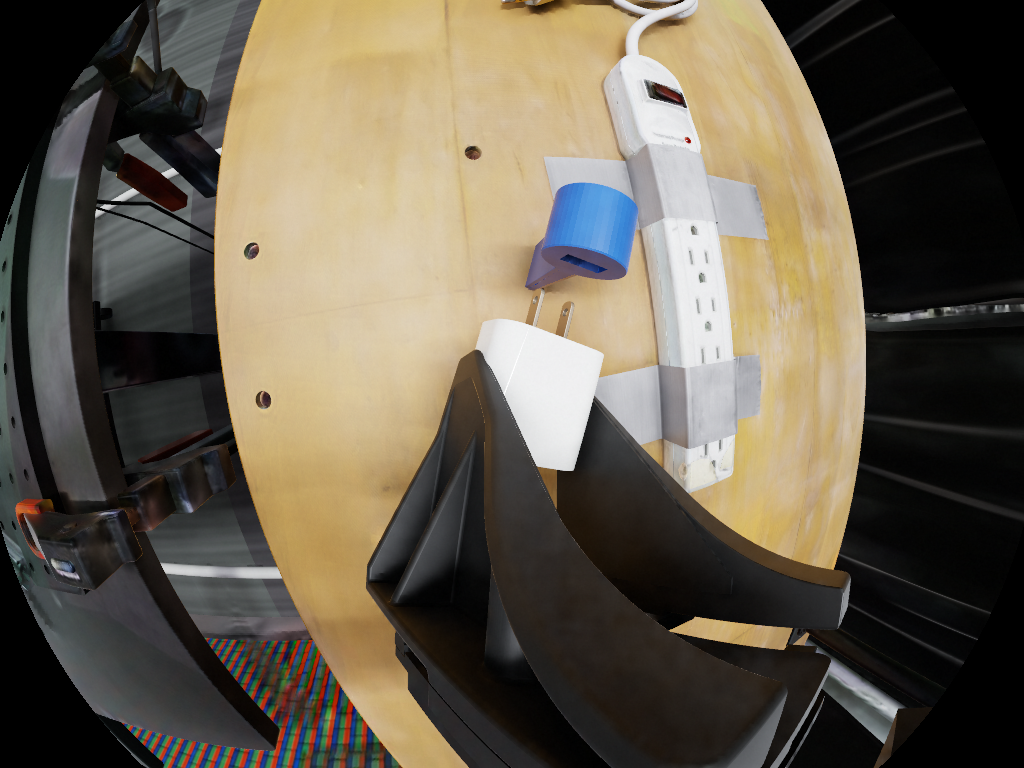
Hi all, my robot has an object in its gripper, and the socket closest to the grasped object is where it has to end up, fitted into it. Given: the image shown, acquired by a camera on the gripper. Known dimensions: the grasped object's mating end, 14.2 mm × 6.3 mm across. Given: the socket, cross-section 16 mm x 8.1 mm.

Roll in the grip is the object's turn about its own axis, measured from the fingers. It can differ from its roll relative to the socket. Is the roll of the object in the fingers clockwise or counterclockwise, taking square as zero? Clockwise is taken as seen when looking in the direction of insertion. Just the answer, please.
Counterclockwise
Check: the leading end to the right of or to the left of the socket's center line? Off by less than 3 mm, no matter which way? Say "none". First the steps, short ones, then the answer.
Leading end at [555, 295], socket at [583, 264]
Gap along the axis ≈ 14.1 mm
Pushed straight in, it lands at [563, 259]
Its miss has a component of 20.1 px left
Scale that way ≈ 2.78 px/mm
Offset = 20.1 / 2.78 = 7.2 mm
Answer: Left
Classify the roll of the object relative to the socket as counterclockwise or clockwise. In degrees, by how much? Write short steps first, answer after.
Across its leading end, its midline runs from [538, 288] to [571, 302]
Matched to the socket, that would run from [536, 289] to [572, 302]
So it's rolled about 10° clockwise
Answer: 10° clockwise
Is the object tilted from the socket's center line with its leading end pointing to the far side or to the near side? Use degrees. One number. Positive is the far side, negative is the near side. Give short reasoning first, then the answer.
If it were straight, the object would be seen about 77° from end-on
It's seen about 74° from end-on
Its back end leans 77 - 74 = 3° to the near side, so its leading end points to the far side
Answer: 3
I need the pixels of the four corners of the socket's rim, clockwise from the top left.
[559, 259], [567, 254], [607, 269], [597, 273]
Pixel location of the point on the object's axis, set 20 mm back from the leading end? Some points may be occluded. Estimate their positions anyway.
[541, 349]
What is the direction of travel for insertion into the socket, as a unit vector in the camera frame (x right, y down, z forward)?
[0.25, -0.97, -0.04]
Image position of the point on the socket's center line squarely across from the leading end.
[574, 300]
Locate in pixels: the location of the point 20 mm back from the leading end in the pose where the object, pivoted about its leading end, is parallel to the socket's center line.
[541, 350]
